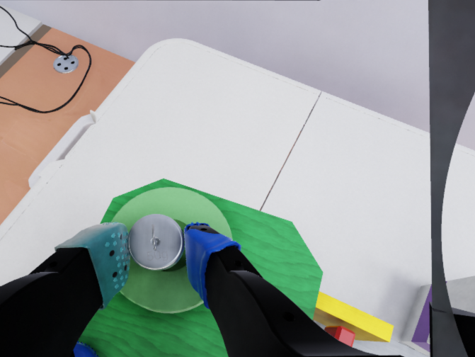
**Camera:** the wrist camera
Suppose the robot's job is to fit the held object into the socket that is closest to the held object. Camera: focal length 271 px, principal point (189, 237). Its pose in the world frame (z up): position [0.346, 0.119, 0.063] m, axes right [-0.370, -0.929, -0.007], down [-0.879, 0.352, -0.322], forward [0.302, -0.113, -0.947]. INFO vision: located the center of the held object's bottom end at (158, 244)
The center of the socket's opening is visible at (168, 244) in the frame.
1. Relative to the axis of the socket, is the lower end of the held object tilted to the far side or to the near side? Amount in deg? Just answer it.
11° to the far side
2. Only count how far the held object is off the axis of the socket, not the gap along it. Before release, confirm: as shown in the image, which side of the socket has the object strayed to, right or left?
Left
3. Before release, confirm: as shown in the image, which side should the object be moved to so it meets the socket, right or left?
Right
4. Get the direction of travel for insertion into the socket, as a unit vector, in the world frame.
[0.00, 0.00, -1.00]
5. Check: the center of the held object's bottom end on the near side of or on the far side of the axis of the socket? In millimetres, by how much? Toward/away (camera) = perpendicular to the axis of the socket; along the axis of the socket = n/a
2.2 mm to the near side
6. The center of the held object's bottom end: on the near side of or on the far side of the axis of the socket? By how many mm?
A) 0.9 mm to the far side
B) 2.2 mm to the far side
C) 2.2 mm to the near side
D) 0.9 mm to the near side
C
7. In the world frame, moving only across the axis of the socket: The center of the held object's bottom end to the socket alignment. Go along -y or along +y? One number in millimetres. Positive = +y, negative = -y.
-4.7
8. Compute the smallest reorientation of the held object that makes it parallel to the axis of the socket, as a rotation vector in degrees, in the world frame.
[3, 11, 0]
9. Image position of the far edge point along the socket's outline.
(160, 219)
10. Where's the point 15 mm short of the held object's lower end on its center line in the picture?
(155, 241)
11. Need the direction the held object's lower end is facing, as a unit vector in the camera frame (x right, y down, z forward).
[-0.01, 0.12, 0.99]
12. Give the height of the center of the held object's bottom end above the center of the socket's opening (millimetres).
10.3
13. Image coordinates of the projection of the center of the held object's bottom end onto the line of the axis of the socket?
(166, 237)
